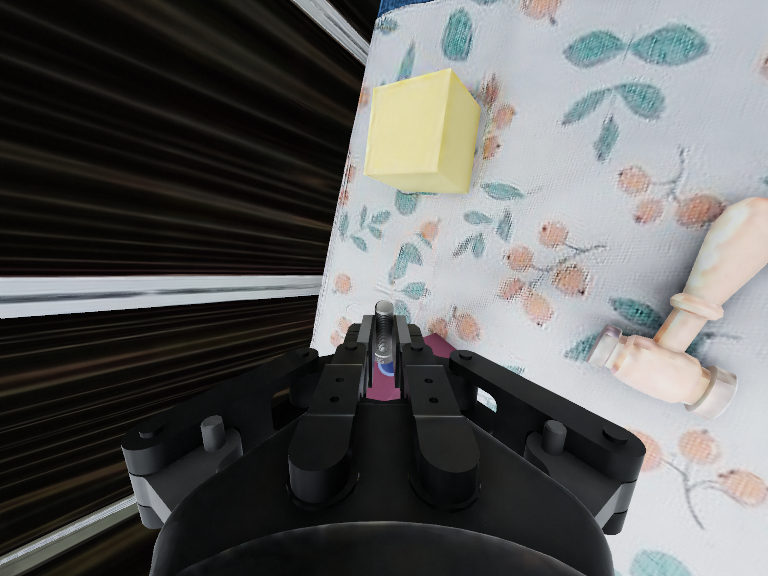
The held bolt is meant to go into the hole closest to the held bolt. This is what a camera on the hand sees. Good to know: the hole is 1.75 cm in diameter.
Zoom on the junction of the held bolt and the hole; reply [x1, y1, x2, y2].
[310, 260, 440, 390]
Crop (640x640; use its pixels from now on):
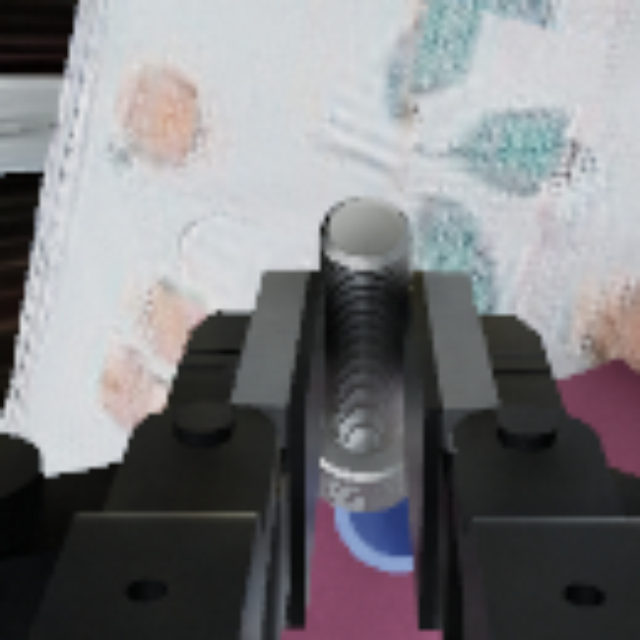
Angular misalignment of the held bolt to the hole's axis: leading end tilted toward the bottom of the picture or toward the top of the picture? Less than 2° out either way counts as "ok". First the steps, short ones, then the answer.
Leading end at [363, 458]
30 mm back along its center line: [364, 331]
If it were straight, that would be at [260, 379]
The difference has a component of 42.0 px toward the top of the picture
At about 8.32 px/mm, that's 42.0 / 8.32 = 5.0 mm
Its tail end leans asin(5.0 / 30) = 10° that way, so its leading end points toward the bottom of the picture
So: down
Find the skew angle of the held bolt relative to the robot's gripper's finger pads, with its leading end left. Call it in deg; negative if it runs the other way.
0
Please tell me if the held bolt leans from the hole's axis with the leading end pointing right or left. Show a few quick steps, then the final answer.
Leading end at [363, 458]
30 mm back along its center line: [364, 331]
If it were straight, that would be at [260, 379]
The difference has a component of 94.8 px right
At about 8.18 px/mm, that's 94.8 / 8.18 = 11.6 mm
Its tail end leans asin(11.6 / 30) = 23° that way, so its leading end points left
So: left
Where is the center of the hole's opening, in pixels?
[404, 492]
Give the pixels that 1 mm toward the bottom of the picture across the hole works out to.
7.2
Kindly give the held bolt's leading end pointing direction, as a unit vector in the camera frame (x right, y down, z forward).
[0.00, 0.65, 0.76]
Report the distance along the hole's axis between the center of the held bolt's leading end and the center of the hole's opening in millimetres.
15.9 mm
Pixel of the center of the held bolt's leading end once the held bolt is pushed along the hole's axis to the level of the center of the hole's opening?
[408, 492]
